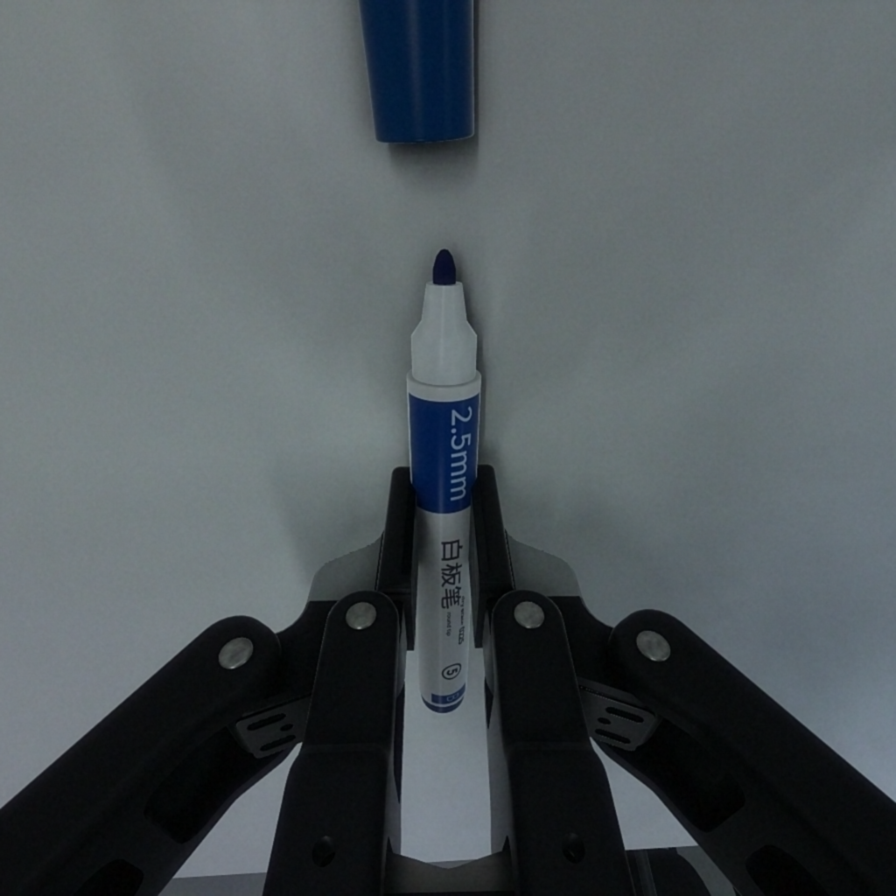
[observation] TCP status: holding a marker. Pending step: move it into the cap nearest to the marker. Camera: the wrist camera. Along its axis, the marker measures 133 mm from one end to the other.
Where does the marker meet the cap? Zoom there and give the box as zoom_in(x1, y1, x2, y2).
zoom_in(270, 90, 680, 500)
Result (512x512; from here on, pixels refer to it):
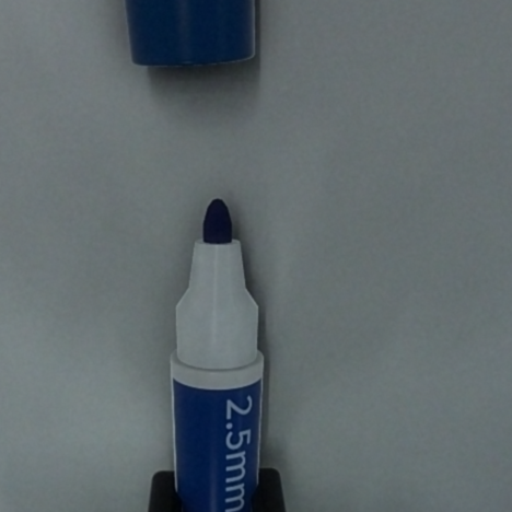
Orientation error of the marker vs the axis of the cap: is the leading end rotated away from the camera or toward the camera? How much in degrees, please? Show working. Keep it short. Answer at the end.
Leading end at (217, 198)
50 mm back along its center line: (216, 485)
If it were straight, that would be at (229, 459)
The difference has a component of 29.3 px toward the camera
At about 3.37 px/mm, that's 29.3 / 3.37 = 8.7 mm
Its tail end leans asin(8.7 / 50) = 10° that way, so its leading end points away from the camera
=> Away, 10°
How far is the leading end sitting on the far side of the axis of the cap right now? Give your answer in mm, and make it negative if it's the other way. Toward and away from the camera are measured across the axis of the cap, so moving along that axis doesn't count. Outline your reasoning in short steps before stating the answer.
Leading end at (217, 198), cap at (193, 60)
Gap along the axis ≈ 16.6 mm
Pushed straight in, it lands at (211, 61)
Its miss has a component of 1.9 px toward the camera
Scale that way ≈ 0.66 px/mm
Offset = 1.9 / 0.66 = 2.9 mm
=> -2.9
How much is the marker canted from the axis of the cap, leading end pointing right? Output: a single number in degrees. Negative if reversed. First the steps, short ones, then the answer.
Leading end at (217, 198)
50 mm back along its center line: (216, 485)
If it were straight, that would be at (229, 459)
The difference has a component of 14.7 px left
At about 5.09 px/mm, that's 14.7 / 5.09 = 2.9 mm
Its tail end leans asin(2.9 / 50) = 3° that way, so its leading end points right
=> 3
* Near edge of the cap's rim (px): (192, 65)
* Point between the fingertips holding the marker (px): (215, 505)
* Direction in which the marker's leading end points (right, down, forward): [0.01, -0.88, -0.48]
